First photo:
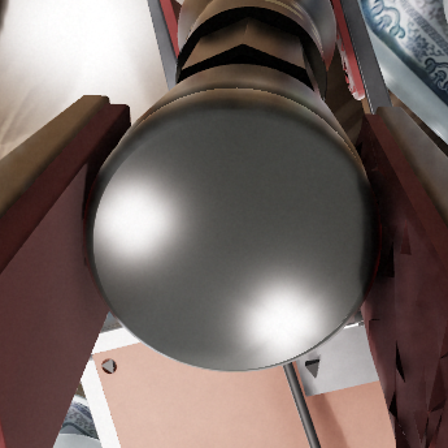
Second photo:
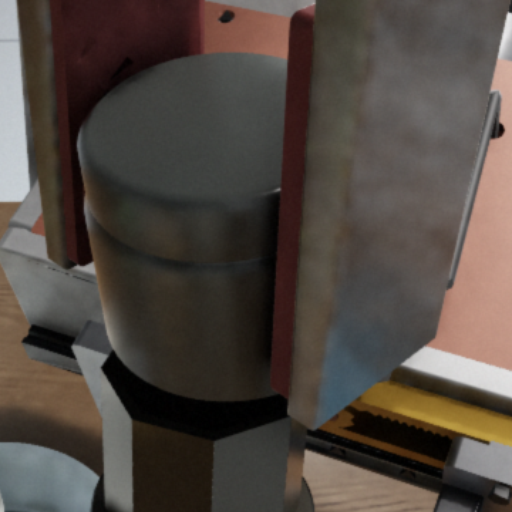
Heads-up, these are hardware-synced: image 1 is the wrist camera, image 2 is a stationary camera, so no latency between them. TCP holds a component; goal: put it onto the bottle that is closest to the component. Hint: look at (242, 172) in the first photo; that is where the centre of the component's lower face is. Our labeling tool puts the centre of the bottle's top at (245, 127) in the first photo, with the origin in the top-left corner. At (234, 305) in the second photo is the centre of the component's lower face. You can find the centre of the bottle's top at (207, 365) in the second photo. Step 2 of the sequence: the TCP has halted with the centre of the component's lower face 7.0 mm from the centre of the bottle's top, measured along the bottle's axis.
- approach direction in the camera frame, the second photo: [-0.04, 0.84, 0.54]
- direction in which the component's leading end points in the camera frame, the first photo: [-0.01, -0.29, 0.96]
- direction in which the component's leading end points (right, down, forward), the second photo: [0.06, 0.79, 0.61]
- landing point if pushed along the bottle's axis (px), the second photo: (232, 350)
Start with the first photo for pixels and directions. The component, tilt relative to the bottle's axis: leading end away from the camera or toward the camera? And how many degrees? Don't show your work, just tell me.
8° away
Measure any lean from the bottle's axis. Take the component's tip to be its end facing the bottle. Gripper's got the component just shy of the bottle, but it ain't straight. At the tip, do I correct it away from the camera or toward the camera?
Toward
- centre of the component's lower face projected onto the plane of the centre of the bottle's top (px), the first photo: (244, 153)
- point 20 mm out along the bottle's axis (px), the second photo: (211, 228)
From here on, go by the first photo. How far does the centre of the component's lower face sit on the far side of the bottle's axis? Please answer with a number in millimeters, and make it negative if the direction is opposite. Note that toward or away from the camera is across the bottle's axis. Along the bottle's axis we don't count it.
4.3
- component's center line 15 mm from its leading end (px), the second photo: (225, 206)
